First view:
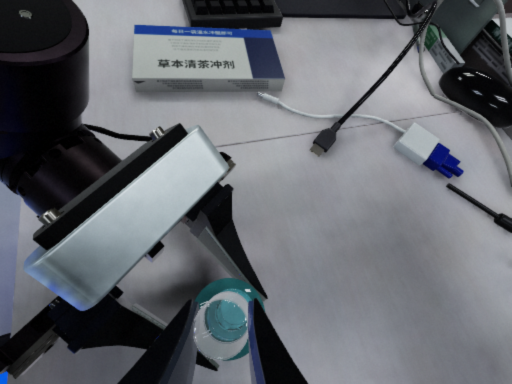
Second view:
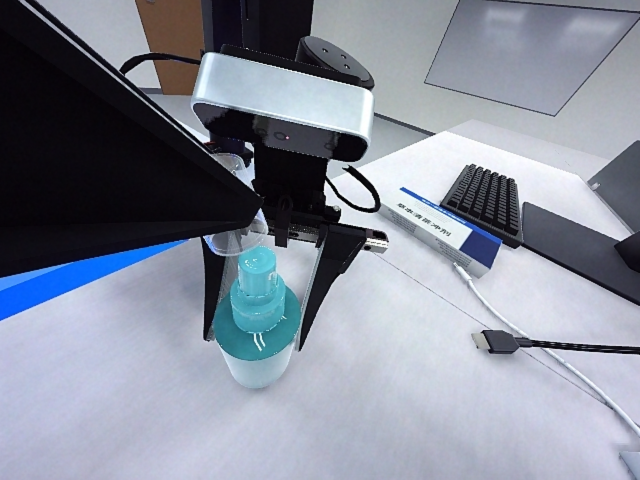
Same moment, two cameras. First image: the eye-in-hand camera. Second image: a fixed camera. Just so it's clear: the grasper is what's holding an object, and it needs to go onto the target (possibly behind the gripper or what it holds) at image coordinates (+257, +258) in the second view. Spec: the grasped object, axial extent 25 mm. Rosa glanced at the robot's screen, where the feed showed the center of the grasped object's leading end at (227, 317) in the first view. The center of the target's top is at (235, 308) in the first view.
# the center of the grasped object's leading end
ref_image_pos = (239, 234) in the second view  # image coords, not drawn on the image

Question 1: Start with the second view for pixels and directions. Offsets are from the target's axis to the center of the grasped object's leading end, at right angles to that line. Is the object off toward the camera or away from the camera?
away from the camera

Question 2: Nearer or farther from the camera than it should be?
farther

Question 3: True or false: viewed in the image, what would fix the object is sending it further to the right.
True

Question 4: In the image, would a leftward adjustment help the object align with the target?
No

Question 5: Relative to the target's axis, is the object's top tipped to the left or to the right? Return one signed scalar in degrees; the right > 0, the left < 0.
-14

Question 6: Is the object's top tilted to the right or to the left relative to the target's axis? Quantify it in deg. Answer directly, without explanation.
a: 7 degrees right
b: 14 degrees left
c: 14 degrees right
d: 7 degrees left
b
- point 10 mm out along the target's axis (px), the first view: (237, 305)
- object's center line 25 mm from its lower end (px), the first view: (220, 328)
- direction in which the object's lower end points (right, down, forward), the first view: [-0.01, 0.27, 0.96]
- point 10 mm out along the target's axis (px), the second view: (256, 240)
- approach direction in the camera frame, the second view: [-0.18, 0.71, 0.68]
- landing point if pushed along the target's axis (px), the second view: (242, 254)
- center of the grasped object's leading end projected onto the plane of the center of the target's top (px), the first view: (226, 318)

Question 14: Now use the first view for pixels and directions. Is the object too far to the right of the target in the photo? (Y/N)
N

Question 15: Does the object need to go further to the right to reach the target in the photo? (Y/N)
Y

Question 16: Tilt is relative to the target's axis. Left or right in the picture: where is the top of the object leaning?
Left

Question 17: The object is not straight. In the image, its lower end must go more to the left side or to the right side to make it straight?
left
